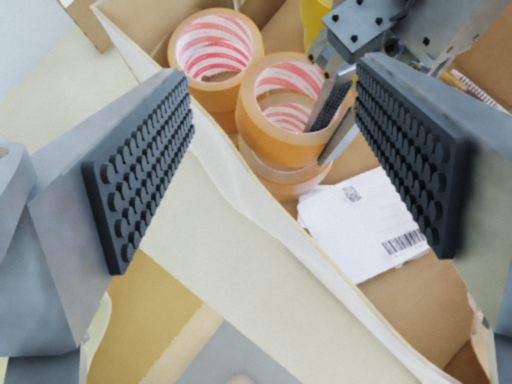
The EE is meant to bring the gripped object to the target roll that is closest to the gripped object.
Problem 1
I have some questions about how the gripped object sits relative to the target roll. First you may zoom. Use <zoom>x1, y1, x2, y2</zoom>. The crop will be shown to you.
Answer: <zoom>180, 50, 360, 230</zoom>
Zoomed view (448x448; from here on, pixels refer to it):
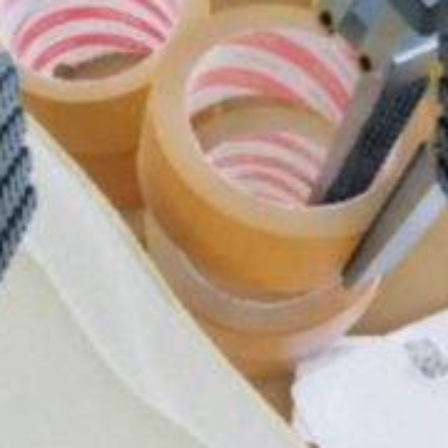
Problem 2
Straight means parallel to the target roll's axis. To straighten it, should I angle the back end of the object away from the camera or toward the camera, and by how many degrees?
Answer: Toward the camera, 10 degrees
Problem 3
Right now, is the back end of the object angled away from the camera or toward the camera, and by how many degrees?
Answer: Away from the camera, 10 degrees
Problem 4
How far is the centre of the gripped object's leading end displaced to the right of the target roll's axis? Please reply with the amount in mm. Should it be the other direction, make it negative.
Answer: 1.5
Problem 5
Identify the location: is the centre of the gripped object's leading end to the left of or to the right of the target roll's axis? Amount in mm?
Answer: 1.5 mm right
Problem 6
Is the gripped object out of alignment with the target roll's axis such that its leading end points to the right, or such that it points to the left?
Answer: Left
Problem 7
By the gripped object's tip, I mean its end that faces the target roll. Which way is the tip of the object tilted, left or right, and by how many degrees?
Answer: Left, 13 degrees
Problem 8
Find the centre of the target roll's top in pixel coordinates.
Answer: [266, 216]
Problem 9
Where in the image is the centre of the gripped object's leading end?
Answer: [270, 174]
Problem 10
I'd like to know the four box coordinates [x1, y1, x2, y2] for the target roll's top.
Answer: [142, 105, 392, 334]
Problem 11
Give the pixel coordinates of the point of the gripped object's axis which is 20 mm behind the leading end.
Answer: [283, 142]
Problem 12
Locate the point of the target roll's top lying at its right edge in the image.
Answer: [393, 215]
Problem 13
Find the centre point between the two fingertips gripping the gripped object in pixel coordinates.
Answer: [347, 242]
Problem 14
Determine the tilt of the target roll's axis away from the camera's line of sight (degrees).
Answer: 23
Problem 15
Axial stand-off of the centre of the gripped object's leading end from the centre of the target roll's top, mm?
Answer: Hard to tell from this far: roughly 13 to 58 mm. A closer look would help.
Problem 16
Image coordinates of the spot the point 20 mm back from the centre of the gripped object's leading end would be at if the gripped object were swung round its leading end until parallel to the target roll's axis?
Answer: [270, 150]
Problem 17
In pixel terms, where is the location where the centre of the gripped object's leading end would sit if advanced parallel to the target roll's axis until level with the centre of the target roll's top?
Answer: [270, 216]
